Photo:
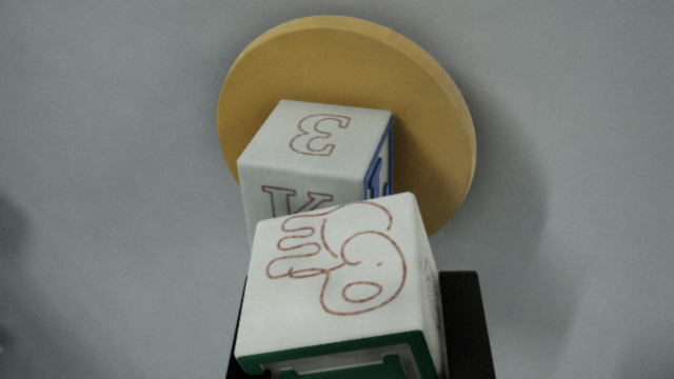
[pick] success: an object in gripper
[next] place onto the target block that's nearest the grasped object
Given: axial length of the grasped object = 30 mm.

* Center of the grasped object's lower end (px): (354, 257)
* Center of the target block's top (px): (302, 221)
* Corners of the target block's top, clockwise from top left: (233, 160), (364, 177), (366, 279), (249, 259)
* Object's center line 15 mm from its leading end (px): (353, 319)
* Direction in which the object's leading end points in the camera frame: [0.03, -0.66, 0.75]
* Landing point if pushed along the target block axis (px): (377, 200)
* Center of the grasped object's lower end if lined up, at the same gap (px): (273, 277)

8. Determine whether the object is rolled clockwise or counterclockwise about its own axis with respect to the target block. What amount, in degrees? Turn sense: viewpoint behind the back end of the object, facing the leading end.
13° counterclockwise

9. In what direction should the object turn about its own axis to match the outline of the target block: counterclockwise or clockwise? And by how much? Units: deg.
13° clockwise

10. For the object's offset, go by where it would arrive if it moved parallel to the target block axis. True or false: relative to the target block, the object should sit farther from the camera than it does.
True

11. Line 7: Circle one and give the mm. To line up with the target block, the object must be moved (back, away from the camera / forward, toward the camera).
Back, away from the camera, 16 mm

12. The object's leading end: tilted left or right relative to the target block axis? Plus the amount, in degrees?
15° left

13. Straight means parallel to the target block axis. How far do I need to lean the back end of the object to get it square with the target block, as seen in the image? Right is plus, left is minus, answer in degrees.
-15°

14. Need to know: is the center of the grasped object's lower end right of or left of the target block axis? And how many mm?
13 mm right

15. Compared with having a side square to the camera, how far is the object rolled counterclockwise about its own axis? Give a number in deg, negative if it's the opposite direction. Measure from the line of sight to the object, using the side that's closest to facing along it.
+16
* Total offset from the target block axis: 20 mm
